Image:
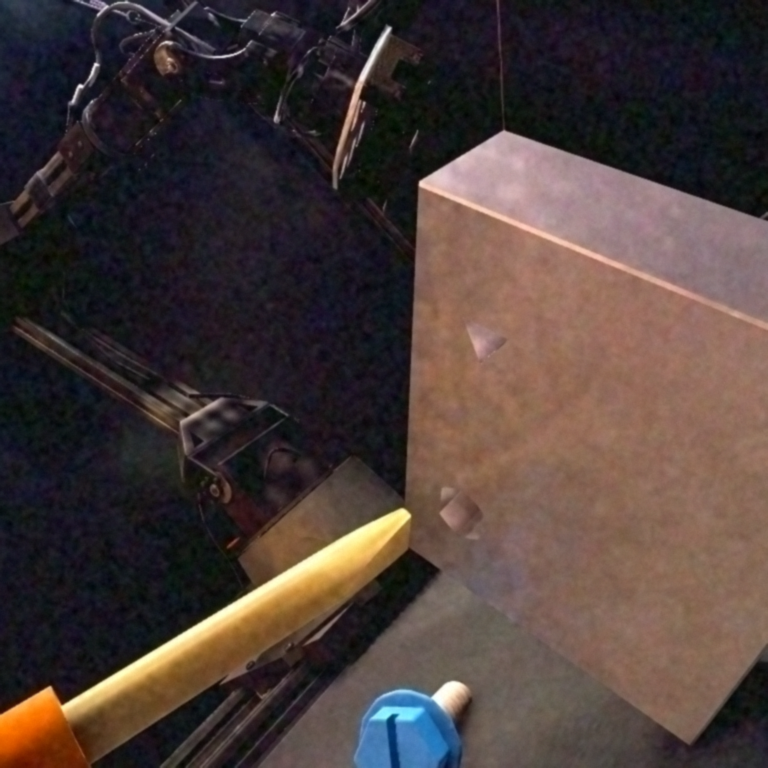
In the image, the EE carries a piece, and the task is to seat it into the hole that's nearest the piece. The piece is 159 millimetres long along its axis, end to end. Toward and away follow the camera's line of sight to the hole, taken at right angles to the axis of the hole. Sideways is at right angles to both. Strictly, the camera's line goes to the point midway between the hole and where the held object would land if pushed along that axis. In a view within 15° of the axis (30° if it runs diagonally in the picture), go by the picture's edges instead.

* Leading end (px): (406, 528)
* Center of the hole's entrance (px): (460, 513)
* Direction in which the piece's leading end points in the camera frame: [0.78, -0.39, 0.49]
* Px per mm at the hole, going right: 4.4
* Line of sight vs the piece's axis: 64.8°
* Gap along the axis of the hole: 10.5 mm
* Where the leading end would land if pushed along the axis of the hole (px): (434, 499)
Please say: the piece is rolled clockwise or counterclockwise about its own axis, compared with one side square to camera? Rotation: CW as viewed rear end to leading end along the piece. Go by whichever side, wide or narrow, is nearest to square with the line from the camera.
Counterclockwise
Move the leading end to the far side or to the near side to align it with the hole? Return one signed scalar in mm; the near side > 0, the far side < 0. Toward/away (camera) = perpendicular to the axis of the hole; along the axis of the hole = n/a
3.8
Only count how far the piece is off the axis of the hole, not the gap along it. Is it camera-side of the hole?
No.
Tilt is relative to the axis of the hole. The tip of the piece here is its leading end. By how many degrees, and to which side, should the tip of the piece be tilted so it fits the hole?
12.0° to the left
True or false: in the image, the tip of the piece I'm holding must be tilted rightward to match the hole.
False
